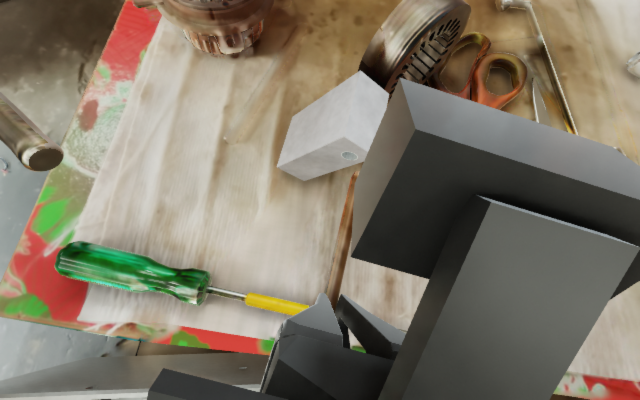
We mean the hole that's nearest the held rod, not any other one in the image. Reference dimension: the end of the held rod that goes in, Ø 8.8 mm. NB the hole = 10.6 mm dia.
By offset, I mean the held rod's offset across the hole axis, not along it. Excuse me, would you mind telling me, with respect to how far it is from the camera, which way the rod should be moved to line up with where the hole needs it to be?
Farther from the camera
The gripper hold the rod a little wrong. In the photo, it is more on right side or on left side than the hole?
Right side
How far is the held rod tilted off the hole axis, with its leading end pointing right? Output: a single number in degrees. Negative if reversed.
0
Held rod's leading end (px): (358, 173)
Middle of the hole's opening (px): (349, 156)
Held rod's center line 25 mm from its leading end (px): (350, 208)
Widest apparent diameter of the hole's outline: 16 px
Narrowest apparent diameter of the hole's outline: 7 px
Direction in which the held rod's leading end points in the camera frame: [0.24, -0.92, 0.32]
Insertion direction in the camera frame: [0.23, -0.92, 0.31]
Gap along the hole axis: 12.1 mm
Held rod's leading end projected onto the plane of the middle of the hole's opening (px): (362, 157)
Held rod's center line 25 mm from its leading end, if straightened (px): (350, 209)
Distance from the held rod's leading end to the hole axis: 8.8 mm
